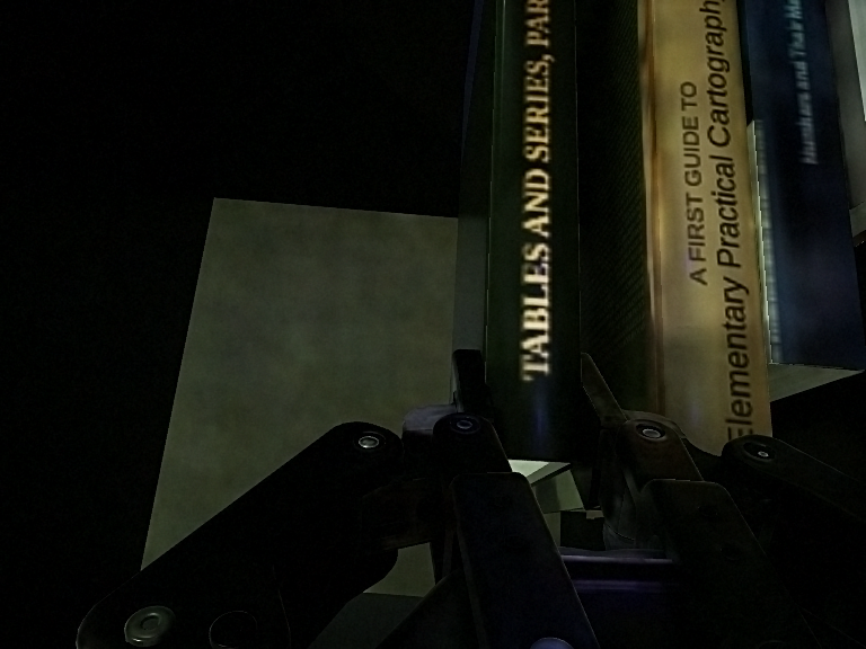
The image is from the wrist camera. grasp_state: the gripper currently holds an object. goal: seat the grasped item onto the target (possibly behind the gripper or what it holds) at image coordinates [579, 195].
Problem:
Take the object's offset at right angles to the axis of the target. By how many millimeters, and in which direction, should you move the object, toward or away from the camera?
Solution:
7 mm away from the camera
